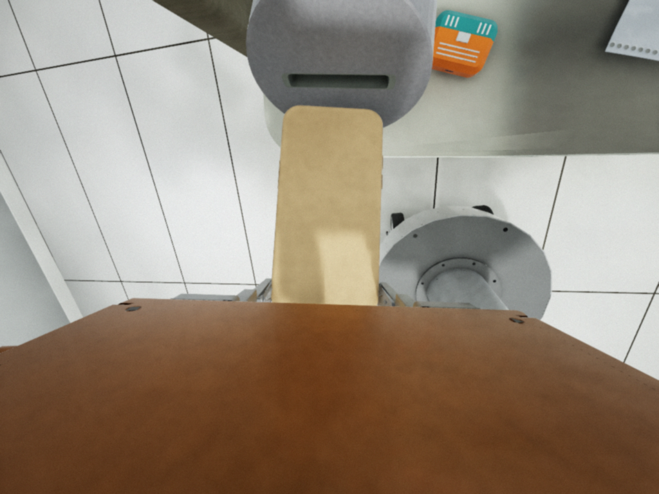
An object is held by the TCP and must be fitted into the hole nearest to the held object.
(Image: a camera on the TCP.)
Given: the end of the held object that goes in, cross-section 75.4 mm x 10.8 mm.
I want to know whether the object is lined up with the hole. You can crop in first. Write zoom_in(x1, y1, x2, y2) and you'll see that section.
zoom_in(140, 0, 500, 360)
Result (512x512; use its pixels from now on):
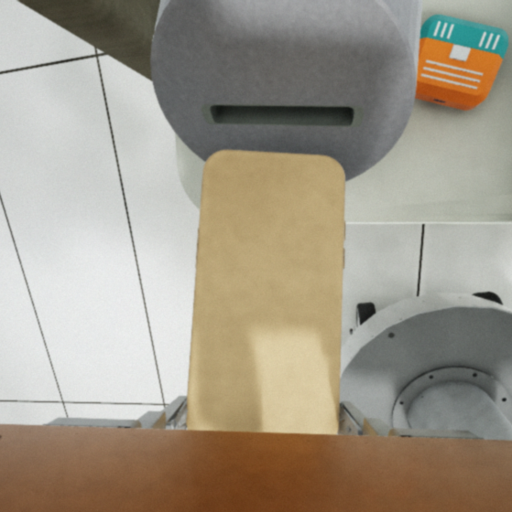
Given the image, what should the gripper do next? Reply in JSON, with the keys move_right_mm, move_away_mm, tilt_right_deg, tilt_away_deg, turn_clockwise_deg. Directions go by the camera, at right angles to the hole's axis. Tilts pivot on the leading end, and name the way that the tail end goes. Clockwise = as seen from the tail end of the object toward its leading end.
{"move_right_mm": -0.2, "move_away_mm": -4.3, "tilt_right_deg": -5, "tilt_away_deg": -2, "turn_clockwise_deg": -8}
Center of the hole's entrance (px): [280, 115]
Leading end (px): [275, 156]
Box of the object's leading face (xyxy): [217, 147, 332, 165]
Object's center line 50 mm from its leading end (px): [270, 246]
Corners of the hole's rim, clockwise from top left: [208, 105], [355, 106], [352, 125], [214, 123]
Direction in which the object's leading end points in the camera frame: [0.05, -0.99, 0.10]
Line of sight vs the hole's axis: 47 degrees
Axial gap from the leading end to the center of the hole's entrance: 0.021 m
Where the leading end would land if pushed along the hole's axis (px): [279, 122]
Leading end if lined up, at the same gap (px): [275, 150]
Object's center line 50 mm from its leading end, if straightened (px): [263, 243]
